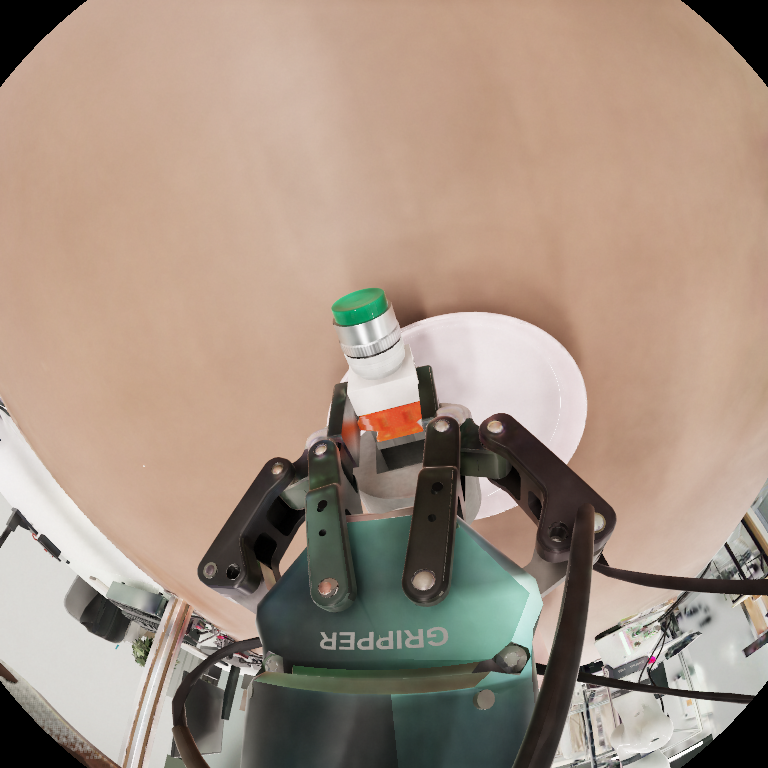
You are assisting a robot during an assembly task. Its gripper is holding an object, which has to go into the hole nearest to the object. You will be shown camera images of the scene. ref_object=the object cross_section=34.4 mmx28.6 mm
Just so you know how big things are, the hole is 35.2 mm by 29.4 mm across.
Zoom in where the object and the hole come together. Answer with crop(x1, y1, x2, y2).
crop(260, 300, 550, 590)
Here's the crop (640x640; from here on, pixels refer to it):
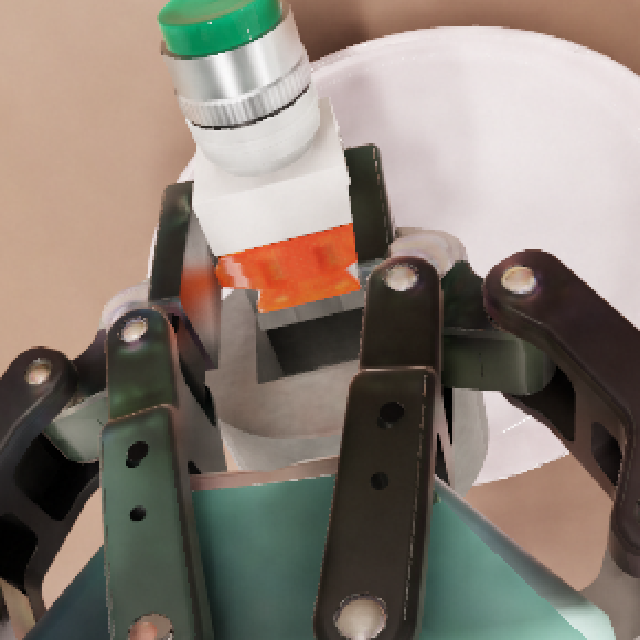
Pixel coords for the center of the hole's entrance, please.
(324, 325)
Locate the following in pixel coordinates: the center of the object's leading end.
(319, 302)
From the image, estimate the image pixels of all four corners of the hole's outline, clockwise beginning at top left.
(254, 306), (384, 271), (404, 346), (257, 384)
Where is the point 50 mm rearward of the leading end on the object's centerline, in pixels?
(262, 137)
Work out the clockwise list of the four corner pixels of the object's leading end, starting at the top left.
(260, 302), (375, 274), (381, 302), (261, 331)
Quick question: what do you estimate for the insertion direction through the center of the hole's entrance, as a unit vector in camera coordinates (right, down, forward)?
[0.30, 0.83, 0.47]
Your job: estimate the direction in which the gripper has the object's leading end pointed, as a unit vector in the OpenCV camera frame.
[0.27, 0.78, 0.56]
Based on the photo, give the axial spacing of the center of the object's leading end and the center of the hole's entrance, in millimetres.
3.5 mm
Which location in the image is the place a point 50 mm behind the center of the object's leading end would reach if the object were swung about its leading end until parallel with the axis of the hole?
(257, 127)
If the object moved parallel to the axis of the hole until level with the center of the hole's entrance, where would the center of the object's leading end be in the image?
(322, 313)
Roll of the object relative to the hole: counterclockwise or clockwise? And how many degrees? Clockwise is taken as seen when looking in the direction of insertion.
Clockwise, 1°
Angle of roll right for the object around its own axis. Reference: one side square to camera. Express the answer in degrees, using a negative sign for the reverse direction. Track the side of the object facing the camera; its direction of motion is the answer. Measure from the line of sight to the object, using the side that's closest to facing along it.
-8
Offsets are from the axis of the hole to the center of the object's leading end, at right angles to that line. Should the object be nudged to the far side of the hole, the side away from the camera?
No
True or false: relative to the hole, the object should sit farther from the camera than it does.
False
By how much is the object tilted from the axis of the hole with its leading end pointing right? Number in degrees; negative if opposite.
0
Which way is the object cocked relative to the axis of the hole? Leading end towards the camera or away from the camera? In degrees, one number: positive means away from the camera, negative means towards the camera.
+6
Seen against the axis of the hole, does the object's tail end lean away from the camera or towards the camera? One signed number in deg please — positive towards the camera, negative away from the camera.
+6
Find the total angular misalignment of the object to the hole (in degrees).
6°
